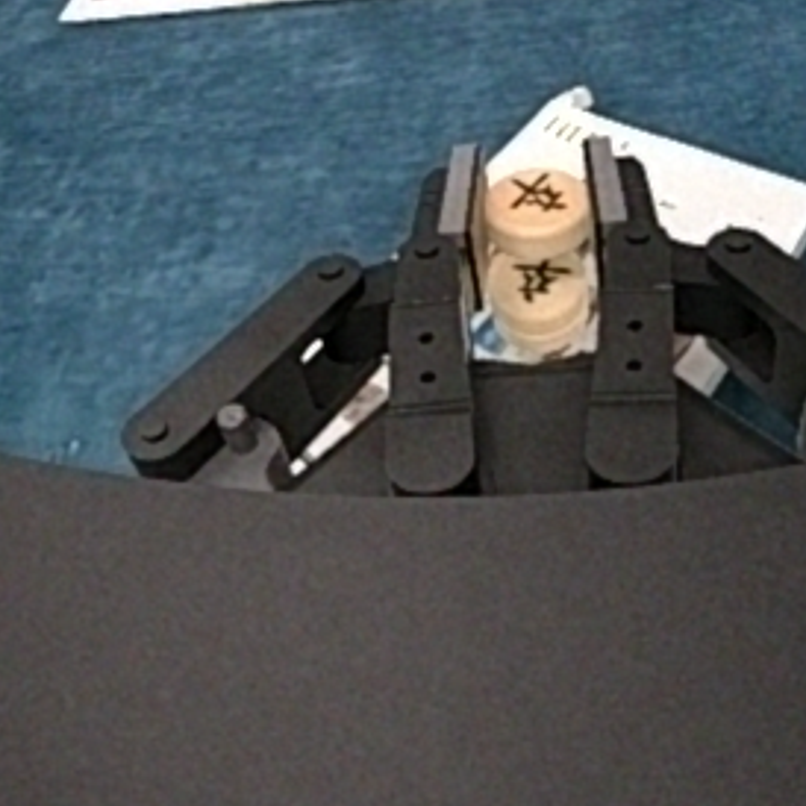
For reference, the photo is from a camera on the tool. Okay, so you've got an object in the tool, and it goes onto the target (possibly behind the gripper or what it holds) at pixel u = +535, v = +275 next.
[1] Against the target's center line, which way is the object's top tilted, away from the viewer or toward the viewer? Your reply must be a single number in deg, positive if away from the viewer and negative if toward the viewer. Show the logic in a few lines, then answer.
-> If it were straight, the object would be seen about 38° from end-on
It's seen about 49° from end-on
Its top leans 49 - 38 = 11° away from the viewer, so its lower end points toward the viewer
Answer: 11
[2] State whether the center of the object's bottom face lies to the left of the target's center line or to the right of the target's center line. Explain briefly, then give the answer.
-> Lower end at (539, 227), target at (535, 275)
Gap along the axis ≈ 17.2 mm
Pushed straight on, it lands at (544, 268)
Its miss has a component of 9.2 px to the right
Scale that way ≈ 3.98 px/mm
Offset = 9.2 / 3.98 = 2.3 mm
Answer: Right
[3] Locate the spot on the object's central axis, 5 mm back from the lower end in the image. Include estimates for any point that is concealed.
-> (537, 212)
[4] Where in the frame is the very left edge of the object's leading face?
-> (486, 233)
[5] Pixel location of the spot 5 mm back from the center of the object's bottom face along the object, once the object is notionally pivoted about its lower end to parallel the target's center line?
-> (537, 214)
